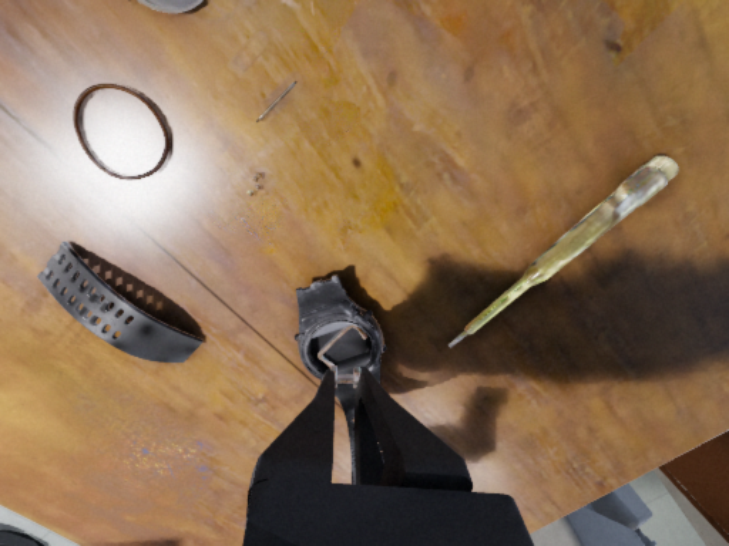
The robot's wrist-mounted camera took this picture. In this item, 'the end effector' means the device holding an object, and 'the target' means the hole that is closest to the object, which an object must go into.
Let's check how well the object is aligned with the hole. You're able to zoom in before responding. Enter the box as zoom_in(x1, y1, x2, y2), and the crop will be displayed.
zoom_in(270, 280, 420, 430)
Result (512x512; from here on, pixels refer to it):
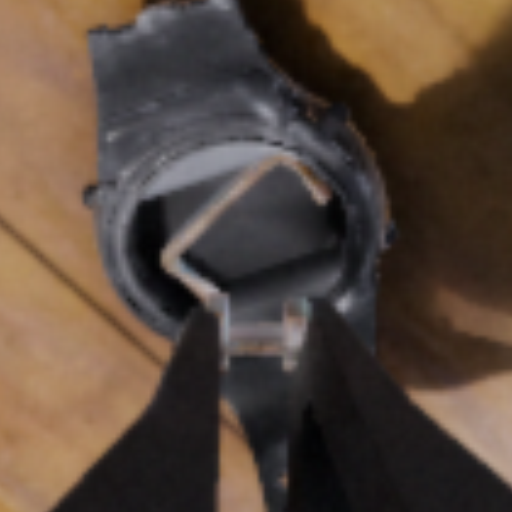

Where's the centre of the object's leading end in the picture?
(256, 323)

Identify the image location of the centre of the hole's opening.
(240, 244)

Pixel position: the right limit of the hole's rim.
(352, 242)

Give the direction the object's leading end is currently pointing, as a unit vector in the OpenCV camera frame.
[-0.03, -0.58, 0.81]

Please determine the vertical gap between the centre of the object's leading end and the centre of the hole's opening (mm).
26 mm

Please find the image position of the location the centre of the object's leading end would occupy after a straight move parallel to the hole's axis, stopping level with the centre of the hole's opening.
(255, 218)

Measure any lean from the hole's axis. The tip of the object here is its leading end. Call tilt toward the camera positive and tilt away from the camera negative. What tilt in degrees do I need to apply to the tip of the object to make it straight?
-13.5°

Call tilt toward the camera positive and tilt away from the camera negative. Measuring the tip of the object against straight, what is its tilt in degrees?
+13.5°

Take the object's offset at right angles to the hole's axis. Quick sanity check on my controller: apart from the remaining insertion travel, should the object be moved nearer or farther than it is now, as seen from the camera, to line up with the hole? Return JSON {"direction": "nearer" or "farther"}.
{"direction": "farther"}

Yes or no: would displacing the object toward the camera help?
No

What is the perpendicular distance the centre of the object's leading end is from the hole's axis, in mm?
5 mm
